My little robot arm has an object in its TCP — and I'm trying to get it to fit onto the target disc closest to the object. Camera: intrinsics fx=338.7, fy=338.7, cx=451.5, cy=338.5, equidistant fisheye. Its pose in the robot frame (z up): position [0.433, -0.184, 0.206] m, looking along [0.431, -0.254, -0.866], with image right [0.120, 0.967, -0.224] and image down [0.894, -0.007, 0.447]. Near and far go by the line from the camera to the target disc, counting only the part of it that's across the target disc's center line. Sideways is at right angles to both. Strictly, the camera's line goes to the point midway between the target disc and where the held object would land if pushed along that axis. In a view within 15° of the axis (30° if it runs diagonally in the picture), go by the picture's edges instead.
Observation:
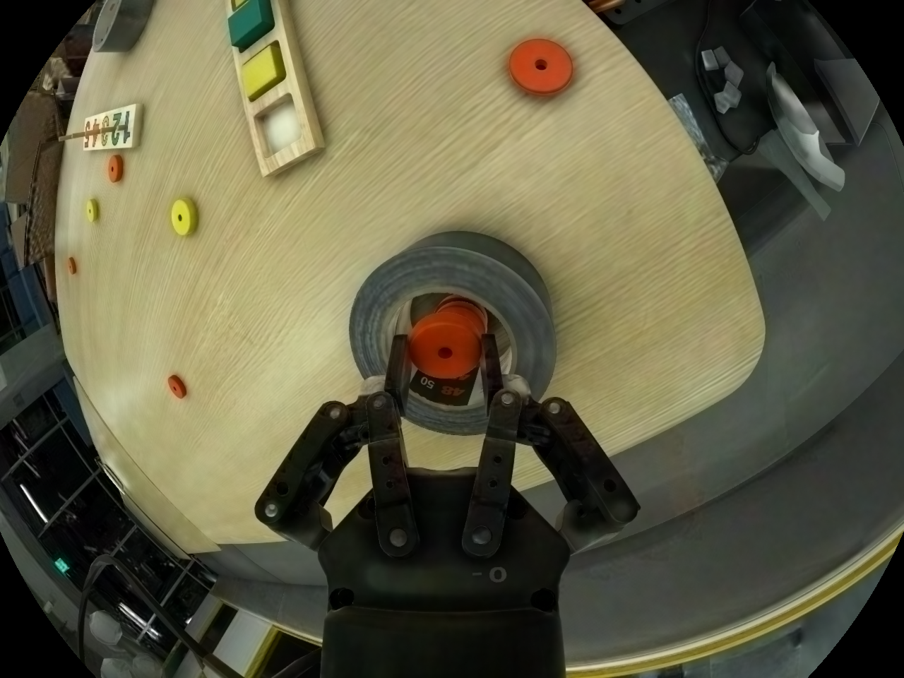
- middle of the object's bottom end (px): (445, 340)
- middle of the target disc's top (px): (457, 332)
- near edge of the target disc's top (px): (469, 309)
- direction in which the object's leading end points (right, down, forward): [-0.01, -0.60, 0.80]
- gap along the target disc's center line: 40.1 mm
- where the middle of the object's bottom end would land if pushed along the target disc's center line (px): (460, 311)

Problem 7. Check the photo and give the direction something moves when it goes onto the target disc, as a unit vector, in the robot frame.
[0.00, 0.00, -1.00]

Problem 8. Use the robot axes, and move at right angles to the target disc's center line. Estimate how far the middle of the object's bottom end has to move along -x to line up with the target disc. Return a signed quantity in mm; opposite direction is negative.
-14.1

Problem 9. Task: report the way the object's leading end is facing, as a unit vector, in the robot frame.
[-0.20, -0.21, -0.96]

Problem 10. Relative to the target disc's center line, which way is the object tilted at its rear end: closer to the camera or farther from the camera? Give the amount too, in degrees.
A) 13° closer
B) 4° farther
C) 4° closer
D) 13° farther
B

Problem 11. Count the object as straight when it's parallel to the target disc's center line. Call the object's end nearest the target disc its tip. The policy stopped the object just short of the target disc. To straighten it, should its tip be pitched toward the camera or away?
Its tip should be pitched away from the camera.

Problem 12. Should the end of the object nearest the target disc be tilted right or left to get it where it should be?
right

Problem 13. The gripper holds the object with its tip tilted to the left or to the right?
The tip is tilted to the left.

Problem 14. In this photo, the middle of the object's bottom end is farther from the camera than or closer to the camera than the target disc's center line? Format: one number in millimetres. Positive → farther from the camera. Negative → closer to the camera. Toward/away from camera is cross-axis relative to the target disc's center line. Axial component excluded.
-14.1

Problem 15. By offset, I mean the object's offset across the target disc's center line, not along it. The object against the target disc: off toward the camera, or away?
toward the camera
